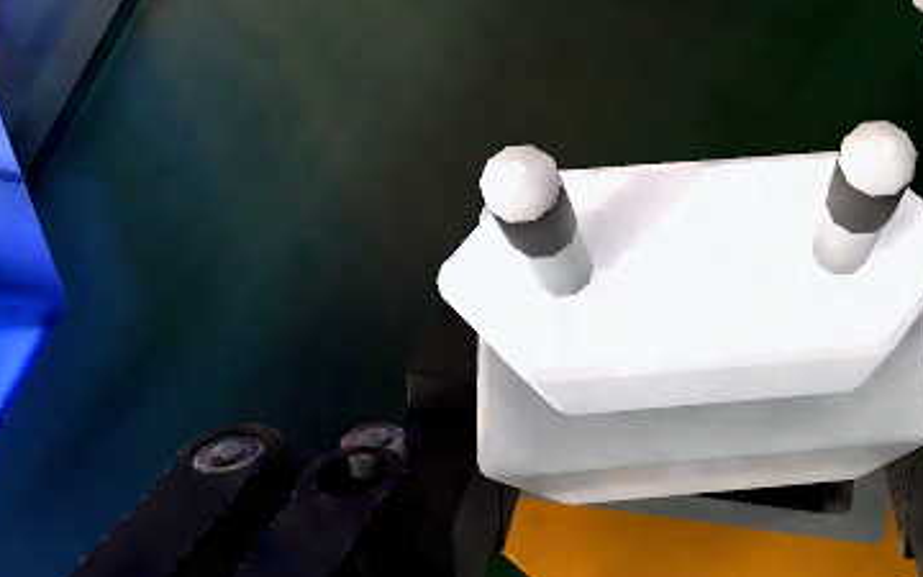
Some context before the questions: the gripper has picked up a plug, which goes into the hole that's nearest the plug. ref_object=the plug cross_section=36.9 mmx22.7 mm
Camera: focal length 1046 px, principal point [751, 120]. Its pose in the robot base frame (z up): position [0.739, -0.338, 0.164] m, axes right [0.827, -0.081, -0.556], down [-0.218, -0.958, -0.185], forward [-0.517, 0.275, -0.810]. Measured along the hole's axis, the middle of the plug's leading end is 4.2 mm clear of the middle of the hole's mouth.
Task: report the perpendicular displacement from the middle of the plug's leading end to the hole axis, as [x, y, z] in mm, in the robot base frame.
[0.4, 0.4, -0.4]
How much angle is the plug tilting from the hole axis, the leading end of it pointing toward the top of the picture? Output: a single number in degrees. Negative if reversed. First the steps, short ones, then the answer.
Leading end at [707, 396]
50 mm back along its center line: [705, 310]
If it were straight, that would be at [714, 285]
The difference has a component of 25.3 px toward the bottom of the picture
At about 12.09 px/mm, that's 25.3 / 12.09 = 2.1 mm
Its back end leans asin(2.1 / 50) = 2° that way, so its leading end points toward the top of the picture
Answer: 2
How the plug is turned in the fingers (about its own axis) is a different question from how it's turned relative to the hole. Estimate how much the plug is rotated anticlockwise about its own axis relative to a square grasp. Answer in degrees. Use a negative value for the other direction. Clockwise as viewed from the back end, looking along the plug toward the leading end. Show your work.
Across its leading end, its midline runs from [558, 408] to [853, 383]
Square in the fingers, that would run from [559, 392] to [855, 399]
So it's rolled about 6° anticlockwise
Answer: 6
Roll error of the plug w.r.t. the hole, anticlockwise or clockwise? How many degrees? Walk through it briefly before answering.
Across its leading end, its midline runs from [558, 408] to [853, 383]
Matched to the hole, that would run from [561, 376] to [854, 415]
So it's rolled about 12° anticlockwise
Answer: Anticlockwise, 12°
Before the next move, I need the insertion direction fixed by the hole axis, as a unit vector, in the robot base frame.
[-0.60, -0.15, -0.79]
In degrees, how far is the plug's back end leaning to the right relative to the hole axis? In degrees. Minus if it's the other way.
-1
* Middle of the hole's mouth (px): [711, 398]
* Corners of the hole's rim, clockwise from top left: [581, 288], [865, 326], [851, 517], [544, 476]
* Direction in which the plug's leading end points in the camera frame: [-0.03, 0.38, 0.92]
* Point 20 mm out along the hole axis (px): [713, 366]
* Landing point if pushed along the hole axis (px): [707, 401]
